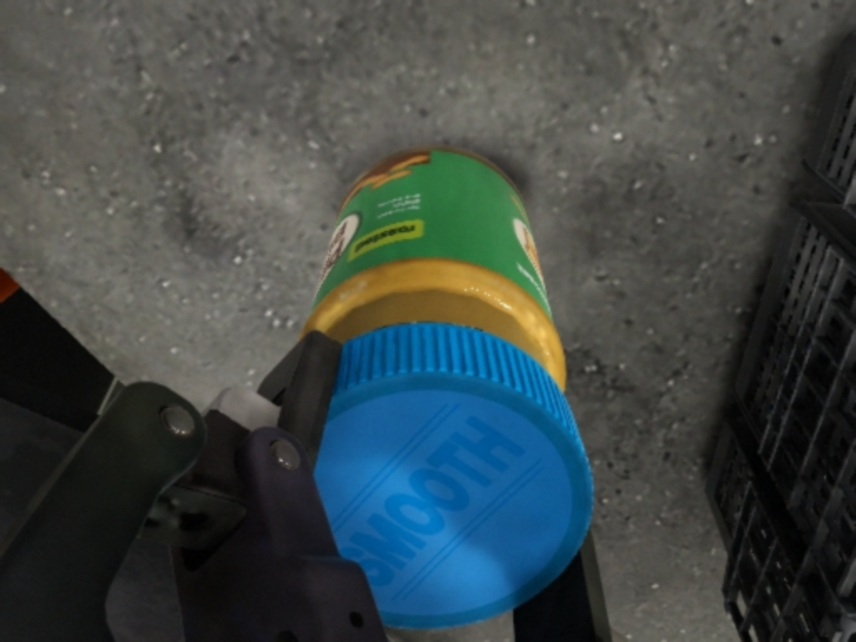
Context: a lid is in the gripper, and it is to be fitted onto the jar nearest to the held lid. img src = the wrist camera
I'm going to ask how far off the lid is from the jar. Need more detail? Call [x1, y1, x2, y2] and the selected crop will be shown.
[200, 162, 680, 642]
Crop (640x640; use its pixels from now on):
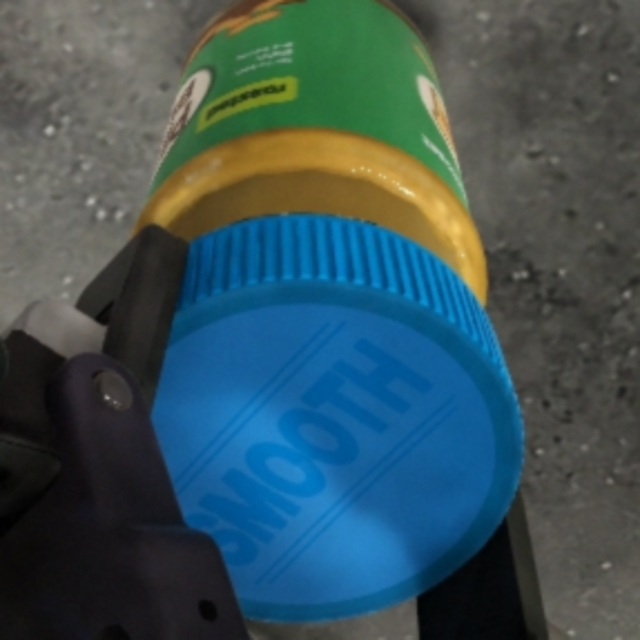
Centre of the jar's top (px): (303, 365)
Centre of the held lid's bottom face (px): (300, 390)
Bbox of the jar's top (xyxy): [126, 211, 483, 494]
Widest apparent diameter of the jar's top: 357 px
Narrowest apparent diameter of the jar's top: 280 px
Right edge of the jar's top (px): (484, 370)
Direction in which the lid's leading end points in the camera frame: [-0.03, -0.46, 0.89]
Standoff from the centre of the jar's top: 7 mm
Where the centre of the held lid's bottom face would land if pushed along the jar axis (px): (301, 364)
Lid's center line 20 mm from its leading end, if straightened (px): (298, 471)
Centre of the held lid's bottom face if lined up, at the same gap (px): (302, 391)

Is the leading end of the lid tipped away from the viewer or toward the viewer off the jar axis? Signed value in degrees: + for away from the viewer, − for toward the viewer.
3.2

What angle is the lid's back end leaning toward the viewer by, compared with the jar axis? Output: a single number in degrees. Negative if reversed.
3.2

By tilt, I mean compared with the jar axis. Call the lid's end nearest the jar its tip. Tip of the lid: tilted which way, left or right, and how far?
2.4° to the left

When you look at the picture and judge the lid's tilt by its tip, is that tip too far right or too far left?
The tip is too far left.
